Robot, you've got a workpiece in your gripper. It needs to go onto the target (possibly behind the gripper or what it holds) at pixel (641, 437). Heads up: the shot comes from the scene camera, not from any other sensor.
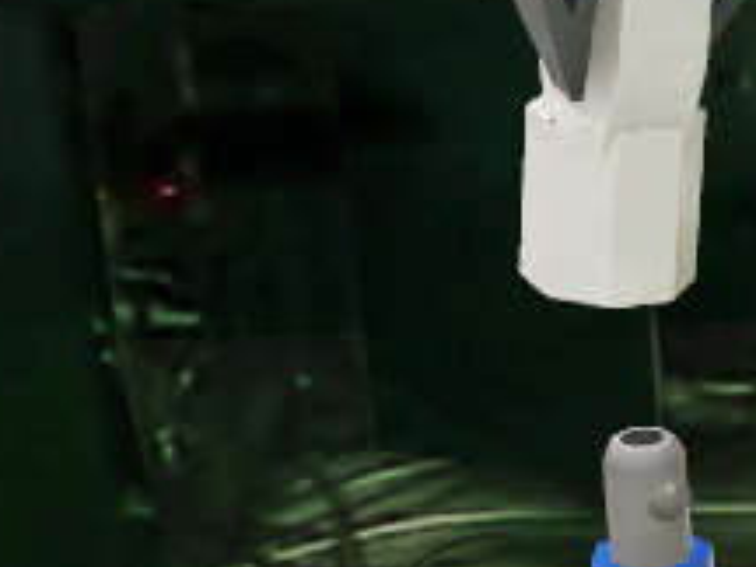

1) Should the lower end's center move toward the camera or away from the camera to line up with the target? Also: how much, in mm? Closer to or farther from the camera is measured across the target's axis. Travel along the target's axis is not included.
Toward, 0.3 mm

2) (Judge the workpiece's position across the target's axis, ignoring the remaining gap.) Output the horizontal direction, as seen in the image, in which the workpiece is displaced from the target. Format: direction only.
left

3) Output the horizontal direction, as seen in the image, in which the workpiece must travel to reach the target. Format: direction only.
right

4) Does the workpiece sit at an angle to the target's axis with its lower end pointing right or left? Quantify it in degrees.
Left, 7°

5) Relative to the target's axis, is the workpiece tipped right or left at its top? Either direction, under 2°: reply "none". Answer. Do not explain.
Right

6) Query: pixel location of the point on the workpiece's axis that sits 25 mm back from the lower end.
[619, 35]

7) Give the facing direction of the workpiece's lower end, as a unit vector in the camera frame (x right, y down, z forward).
[-0.01, 0.94, 0.34]

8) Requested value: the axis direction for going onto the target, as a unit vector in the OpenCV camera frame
[0.12, 0.94, 0.32]

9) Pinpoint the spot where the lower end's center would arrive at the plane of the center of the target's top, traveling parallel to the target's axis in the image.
[620, 438]

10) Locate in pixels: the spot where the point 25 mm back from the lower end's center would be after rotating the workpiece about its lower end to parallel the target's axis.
[586, 35]

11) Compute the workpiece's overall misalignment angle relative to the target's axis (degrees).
7°
